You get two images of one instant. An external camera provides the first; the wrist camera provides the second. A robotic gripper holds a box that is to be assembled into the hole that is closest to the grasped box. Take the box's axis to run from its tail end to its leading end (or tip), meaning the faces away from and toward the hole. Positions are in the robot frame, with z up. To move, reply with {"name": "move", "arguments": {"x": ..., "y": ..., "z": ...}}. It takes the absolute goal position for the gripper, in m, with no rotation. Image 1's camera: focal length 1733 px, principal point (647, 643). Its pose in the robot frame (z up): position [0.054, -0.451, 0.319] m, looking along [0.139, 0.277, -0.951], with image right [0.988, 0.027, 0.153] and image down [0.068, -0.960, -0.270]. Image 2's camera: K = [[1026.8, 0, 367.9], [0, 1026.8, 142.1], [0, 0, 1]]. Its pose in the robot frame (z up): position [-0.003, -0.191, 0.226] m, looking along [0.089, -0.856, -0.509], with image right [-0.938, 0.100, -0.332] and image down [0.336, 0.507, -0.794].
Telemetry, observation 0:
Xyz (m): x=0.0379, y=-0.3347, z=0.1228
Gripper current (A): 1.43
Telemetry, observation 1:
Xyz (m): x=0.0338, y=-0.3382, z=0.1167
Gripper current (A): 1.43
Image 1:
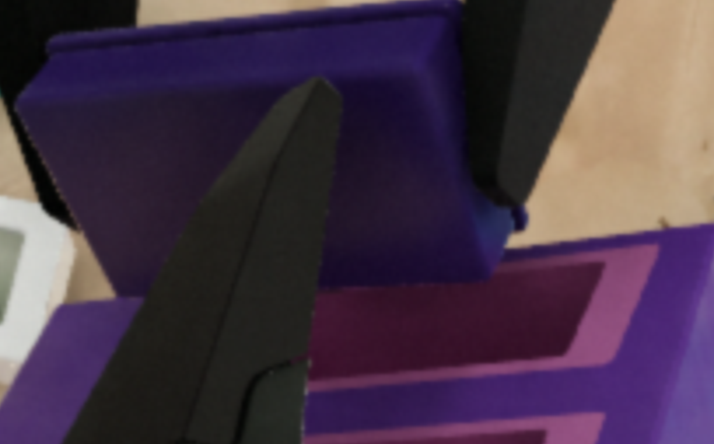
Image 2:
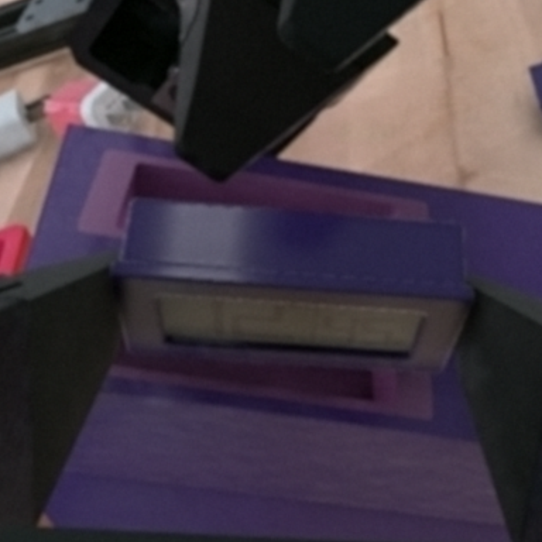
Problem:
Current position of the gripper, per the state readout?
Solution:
x=0.0338, y=-0.3382, z=0.1167
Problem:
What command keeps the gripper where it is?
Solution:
{"name": "move", "arguments": {"x": 0.0338, "y": -0.3382, "z": 0.1167}}
